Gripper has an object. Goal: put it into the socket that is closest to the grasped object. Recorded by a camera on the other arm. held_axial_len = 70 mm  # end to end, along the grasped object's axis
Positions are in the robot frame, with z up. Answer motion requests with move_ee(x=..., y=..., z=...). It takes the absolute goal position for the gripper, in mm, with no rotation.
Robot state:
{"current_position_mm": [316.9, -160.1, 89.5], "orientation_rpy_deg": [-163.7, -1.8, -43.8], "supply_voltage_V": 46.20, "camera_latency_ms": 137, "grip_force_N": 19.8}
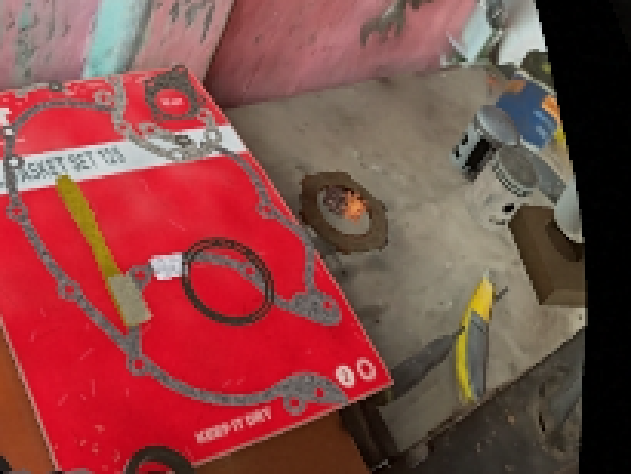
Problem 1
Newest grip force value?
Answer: 19.8 N
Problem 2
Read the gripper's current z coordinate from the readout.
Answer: 89.5 mm
